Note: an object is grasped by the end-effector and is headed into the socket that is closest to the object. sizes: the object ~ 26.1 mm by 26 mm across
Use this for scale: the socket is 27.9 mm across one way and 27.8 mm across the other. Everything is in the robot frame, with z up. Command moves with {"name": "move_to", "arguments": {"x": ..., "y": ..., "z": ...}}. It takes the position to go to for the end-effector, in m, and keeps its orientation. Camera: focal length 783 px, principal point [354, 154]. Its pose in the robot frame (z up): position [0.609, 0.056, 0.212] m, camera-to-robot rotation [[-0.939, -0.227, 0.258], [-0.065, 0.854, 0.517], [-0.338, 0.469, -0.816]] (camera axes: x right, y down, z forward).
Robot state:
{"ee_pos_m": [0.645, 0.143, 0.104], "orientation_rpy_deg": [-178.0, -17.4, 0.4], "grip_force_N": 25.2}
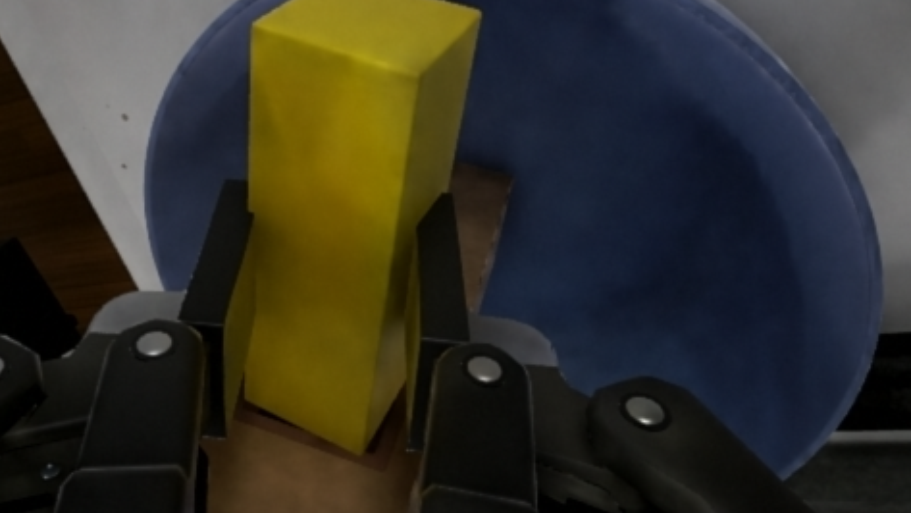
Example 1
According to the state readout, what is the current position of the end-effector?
[0.645, 0.143, 0.104]
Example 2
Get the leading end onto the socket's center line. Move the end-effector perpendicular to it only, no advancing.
{"name": "move_to", "arguments": {"x": 0.646, "y": 0.143, "z": 0.102}}
